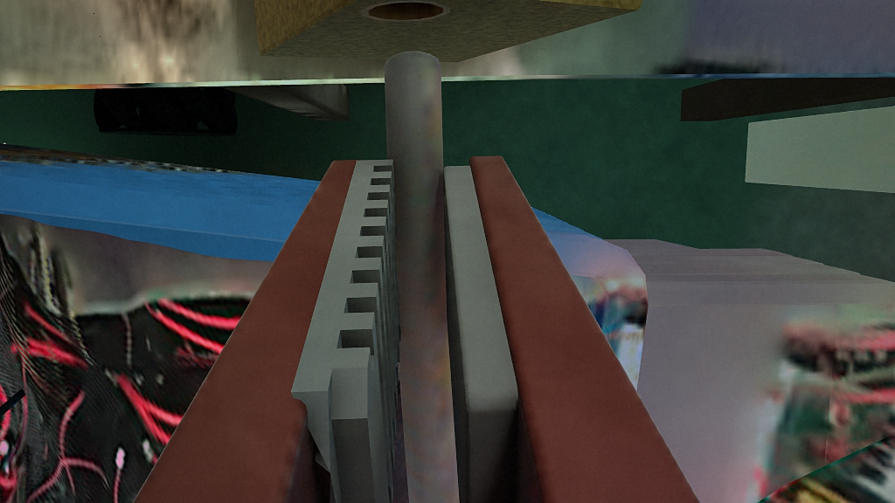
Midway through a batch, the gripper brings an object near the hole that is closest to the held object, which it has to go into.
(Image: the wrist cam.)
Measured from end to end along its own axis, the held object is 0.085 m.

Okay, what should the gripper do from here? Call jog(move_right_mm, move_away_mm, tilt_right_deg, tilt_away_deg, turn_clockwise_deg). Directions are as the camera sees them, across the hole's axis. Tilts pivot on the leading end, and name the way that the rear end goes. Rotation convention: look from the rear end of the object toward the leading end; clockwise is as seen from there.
jog(-0.3, 3.6, 0, -5, 0)
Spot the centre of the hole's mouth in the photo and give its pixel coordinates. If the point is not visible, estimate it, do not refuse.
(406, 11)
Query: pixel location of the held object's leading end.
(411, 51)
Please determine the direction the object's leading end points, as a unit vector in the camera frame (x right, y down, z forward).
[-0.05, -0.97, -0.23]
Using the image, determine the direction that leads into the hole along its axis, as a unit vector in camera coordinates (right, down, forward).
[-0.06, -0.99, -0.14]
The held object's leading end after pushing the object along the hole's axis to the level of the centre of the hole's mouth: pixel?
(408, 3)
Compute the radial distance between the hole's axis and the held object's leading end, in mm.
4 mm
